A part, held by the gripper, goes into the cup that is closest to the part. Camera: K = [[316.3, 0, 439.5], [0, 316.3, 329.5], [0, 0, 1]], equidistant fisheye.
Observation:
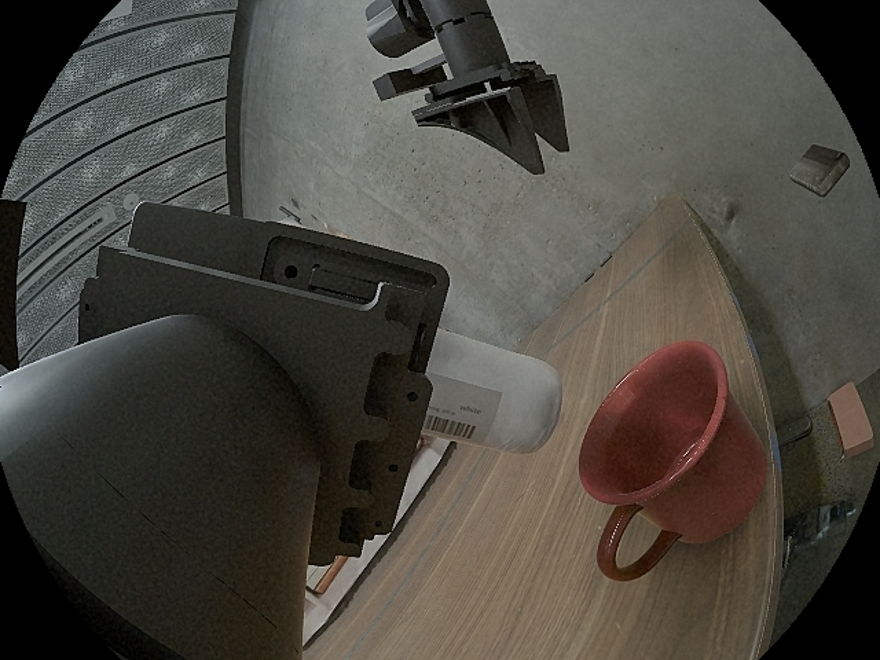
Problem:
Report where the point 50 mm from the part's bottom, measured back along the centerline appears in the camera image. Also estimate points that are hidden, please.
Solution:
(452, 387)

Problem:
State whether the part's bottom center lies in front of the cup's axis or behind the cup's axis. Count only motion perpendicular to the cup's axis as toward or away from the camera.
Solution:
behind

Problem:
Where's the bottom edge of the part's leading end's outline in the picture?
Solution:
(531, 446)

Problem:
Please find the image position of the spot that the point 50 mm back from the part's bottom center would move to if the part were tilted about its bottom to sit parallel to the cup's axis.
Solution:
(470, 351)

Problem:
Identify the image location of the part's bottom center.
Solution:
(545, 411)

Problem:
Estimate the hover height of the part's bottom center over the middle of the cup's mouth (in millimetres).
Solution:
36.2 mm

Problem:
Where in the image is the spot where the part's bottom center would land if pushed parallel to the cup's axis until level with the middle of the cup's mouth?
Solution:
(591, 448)

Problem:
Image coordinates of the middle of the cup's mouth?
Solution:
(644, 414)

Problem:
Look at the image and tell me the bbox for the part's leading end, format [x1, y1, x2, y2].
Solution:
[529, 372, 565, 451]

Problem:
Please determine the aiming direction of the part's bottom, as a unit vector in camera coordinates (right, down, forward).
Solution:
[0.96, 0.28, 0.00]
